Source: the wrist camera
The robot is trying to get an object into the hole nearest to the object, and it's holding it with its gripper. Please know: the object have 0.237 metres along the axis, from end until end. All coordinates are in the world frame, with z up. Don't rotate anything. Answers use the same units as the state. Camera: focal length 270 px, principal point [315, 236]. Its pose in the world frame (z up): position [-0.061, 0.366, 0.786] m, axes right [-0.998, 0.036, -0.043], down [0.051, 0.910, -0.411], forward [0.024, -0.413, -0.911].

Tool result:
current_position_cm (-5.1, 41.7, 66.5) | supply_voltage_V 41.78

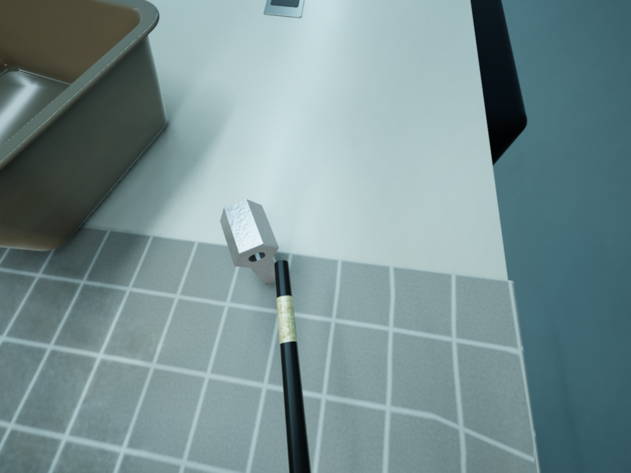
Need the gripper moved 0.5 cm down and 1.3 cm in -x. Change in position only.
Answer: (-1.3, 0.0, -0.5)
